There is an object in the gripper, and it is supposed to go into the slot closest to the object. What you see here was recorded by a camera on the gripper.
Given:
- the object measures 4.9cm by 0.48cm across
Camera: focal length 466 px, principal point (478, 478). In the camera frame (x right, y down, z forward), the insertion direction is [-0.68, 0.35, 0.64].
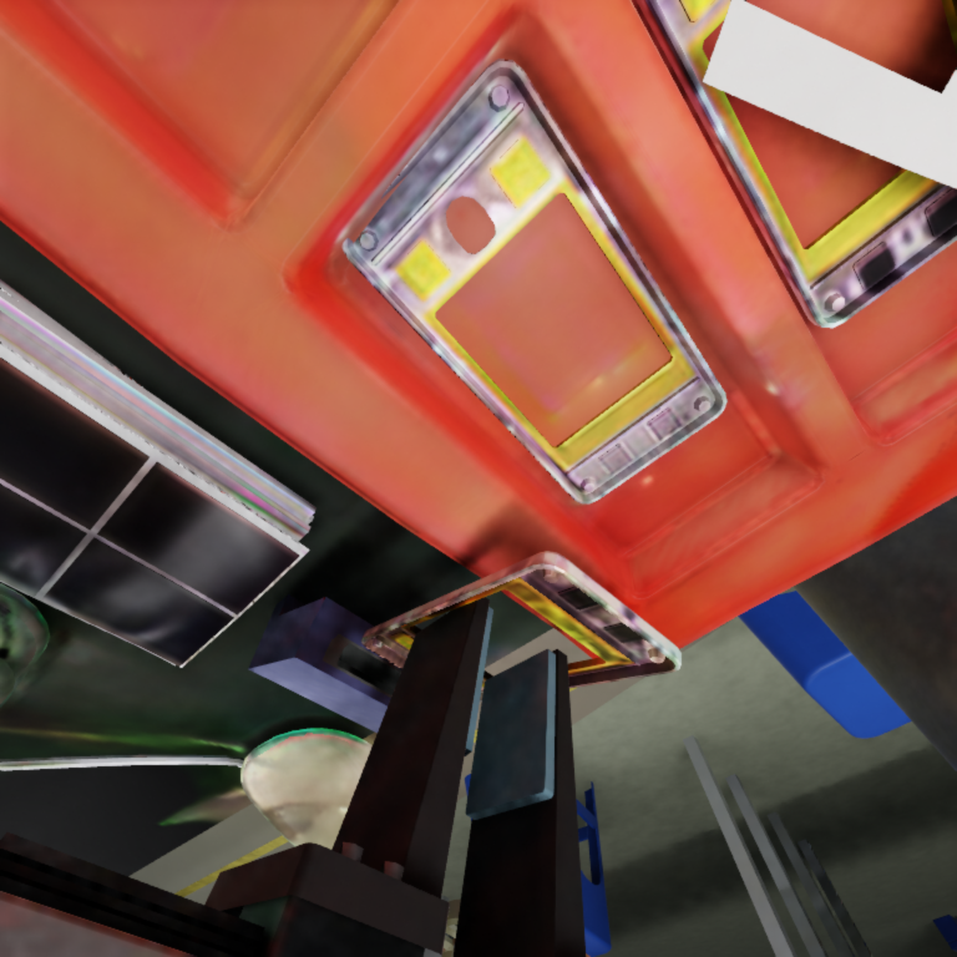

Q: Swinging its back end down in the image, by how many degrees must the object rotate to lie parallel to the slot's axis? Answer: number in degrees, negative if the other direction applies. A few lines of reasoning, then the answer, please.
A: Leading end at (413, 668)
50 mm back along its center line: (499, 644)
If it were straight, that would be at (511, 653)
The difference has a component of 10.2 px up in the image
At about 3.58 px/mm, that's 10.2 / 3.58 = 2.8 mm
Its back end leans asin(2.8 / 50) = 3° that way, so its leading end points down in the image
Answer: +3

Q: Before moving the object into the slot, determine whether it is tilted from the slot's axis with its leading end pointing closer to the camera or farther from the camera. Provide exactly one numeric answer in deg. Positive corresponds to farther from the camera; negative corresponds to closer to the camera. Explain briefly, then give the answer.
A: If it were straight, the object would be seen about 36° from end-on
It's seen about 31° from end-on
Its back end leans 36 - 31 = 5° closer to the camera, so its leading end points farther from the camera
Answer: +5

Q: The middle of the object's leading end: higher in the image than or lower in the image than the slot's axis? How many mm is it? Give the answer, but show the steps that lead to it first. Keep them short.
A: Leading end at (413, 668), slot at (397, 684)
Gap along the axis ≈ 13.3 mm
Pushed straight in, it lands at (393, 671)
Its miss has a component of 12.9 px up in the image
Scale that way ≈ 2.8 px/mm
Offset = 12.9 / 2.8 = 4.6 mm
Answer: higher, 4.6 mm

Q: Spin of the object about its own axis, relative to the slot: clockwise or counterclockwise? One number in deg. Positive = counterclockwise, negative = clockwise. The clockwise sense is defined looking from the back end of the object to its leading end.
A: -3

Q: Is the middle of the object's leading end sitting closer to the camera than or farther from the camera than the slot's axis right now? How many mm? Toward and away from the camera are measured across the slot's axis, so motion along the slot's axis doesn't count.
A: closer, 1.6 mm

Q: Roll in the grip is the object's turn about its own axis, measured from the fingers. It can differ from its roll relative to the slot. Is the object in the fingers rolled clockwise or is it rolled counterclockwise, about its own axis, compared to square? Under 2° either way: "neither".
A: neither

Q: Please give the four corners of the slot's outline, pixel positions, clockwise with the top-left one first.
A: (347, 641), (449, 701), (443, 723), (336, 665)

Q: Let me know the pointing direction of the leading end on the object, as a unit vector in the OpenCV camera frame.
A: [-0.60, 0.42, 0.68]

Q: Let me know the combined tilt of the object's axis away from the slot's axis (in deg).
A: 6°
